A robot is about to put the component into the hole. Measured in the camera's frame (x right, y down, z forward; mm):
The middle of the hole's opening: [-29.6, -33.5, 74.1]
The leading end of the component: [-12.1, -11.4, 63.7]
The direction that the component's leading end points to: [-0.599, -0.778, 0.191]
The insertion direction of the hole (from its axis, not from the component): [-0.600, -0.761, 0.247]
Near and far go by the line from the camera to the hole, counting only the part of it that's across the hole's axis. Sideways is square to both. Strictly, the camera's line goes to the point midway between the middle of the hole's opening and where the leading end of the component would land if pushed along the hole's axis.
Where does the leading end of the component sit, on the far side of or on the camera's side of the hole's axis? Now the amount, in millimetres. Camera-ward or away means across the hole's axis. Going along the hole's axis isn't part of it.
3.1 mm to the camera's side

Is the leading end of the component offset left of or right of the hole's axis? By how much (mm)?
0.1 mm left

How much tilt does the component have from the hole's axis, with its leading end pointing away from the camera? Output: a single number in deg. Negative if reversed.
-3
